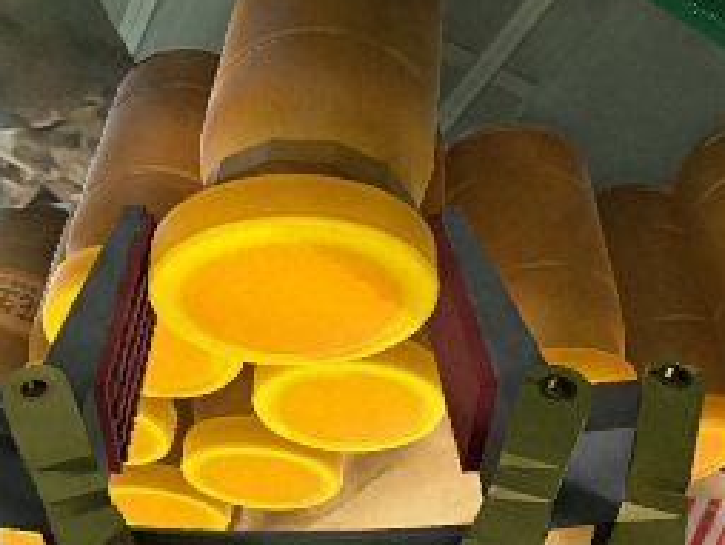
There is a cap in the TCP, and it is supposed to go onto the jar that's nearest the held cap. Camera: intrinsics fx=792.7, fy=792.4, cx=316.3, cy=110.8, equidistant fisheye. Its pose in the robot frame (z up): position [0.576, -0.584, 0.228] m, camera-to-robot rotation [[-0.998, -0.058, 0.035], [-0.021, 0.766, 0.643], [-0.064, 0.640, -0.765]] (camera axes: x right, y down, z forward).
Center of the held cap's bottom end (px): (293, 262)
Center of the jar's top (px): (304, 240)
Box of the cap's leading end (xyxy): [151, 174, 435, 327]
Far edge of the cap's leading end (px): (285, 327)
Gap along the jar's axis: 15.9 mm
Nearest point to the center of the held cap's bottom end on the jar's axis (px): (298, 295)
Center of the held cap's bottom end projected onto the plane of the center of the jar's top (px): (299, 206)

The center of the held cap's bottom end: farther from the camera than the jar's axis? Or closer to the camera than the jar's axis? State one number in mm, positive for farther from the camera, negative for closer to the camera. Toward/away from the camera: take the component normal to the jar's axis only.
-11.3

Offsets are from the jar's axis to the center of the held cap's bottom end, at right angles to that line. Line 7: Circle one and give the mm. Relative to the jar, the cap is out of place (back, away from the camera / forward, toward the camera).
Forward, toward the camera, 11.3 mm

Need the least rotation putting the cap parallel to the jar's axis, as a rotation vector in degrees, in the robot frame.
[7, 5, 0]

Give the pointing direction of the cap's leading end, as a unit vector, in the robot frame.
[0.08, -0.12, -0.99]

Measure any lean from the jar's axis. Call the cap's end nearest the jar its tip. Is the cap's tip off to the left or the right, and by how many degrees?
The left, 5°

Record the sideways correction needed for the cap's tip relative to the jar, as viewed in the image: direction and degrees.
Right, 5°

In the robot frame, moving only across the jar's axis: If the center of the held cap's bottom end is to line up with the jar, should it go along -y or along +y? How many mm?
11.4 mm +y

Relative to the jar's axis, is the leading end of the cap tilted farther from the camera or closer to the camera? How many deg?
6 deg closer

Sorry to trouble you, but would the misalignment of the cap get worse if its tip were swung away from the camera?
No

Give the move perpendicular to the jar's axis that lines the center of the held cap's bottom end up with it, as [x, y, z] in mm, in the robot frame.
[-1.2, 11.4, 0.0]
